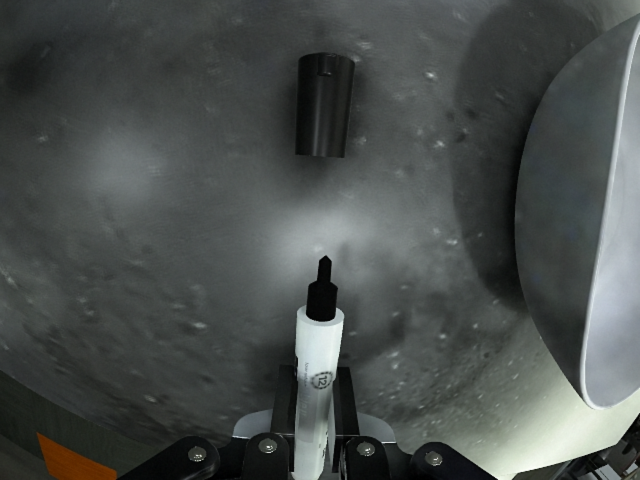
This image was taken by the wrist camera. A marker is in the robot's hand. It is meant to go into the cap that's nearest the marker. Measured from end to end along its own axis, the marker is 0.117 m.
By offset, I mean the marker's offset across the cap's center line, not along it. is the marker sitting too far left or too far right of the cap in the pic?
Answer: too far right
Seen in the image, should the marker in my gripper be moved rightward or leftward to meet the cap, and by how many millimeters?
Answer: Leftward, 4.3 mm
